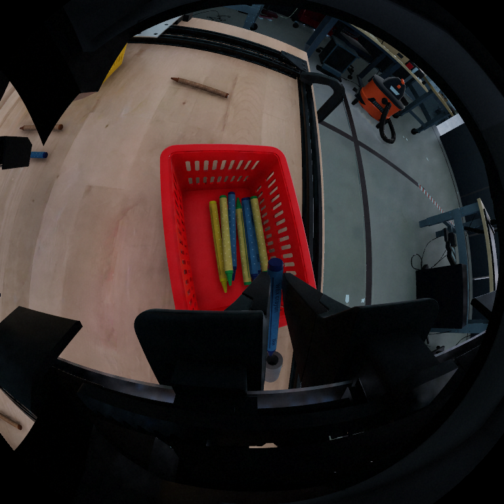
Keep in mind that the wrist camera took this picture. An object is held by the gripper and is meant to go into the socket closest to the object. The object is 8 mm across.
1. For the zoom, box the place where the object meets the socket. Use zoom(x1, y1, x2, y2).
zoom(230, 300, 330, 400)
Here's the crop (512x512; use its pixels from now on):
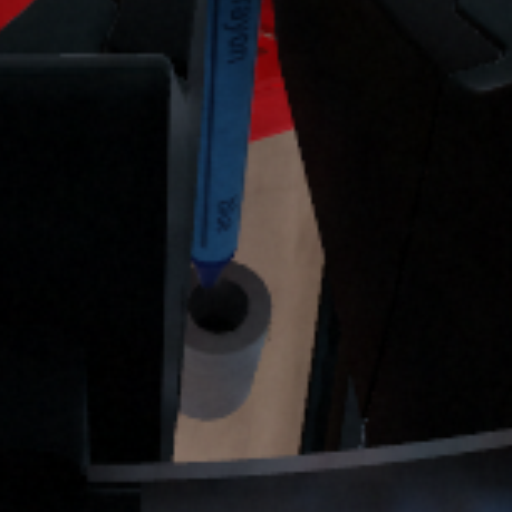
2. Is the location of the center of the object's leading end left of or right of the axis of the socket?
Left
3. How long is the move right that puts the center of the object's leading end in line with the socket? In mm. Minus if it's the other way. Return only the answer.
+2
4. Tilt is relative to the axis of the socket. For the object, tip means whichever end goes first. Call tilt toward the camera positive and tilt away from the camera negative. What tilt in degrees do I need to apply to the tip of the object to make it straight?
-6.1°
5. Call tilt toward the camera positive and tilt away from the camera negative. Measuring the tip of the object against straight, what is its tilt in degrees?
+6.1°
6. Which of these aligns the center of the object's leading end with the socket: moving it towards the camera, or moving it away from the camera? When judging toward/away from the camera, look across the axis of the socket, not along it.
Towards
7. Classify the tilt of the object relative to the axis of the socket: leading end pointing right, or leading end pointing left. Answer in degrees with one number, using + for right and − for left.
+1.5
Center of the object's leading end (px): [207, 284]
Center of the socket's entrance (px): [218, 305]
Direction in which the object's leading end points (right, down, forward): [0.03, 0.83, 0.55]
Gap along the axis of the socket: 2 mm
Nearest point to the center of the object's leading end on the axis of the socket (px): [219, 301]
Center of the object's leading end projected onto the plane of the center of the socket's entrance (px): [207, 288]
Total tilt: 6.3 degrees
